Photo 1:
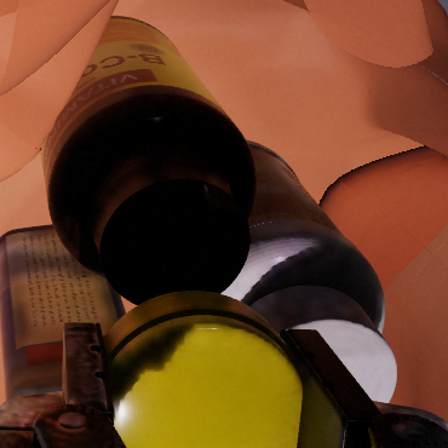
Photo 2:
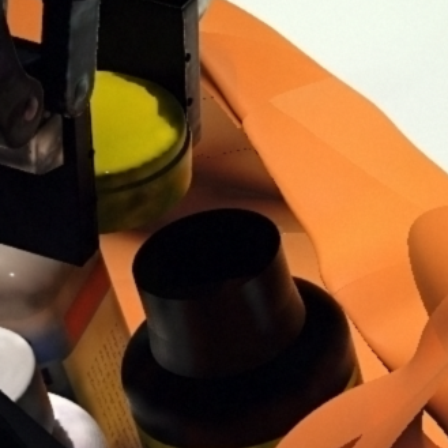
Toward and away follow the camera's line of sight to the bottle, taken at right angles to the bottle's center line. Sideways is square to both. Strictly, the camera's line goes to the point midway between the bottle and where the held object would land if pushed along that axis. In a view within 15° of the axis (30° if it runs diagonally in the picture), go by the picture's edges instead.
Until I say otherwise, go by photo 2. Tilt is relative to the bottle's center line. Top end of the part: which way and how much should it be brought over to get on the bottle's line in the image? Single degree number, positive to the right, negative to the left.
-10°

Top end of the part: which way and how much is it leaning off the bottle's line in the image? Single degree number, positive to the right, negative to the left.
10°

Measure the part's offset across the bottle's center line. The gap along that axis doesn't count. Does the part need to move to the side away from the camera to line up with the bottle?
No

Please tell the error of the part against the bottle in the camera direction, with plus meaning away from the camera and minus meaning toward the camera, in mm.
+12.3 mm

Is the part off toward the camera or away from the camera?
away from the camera

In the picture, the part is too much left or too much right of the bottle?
Too much left

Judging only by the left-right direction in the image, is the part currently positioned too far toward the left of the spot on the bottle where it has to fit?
Yes

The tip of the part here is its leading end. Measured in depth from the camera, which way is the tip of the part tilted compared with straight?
Away from the camera

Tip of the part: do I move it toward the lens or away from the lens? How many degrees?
Toward the lens, 3°

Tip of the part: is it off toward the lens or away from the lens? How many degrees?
Away from the lens, 3°
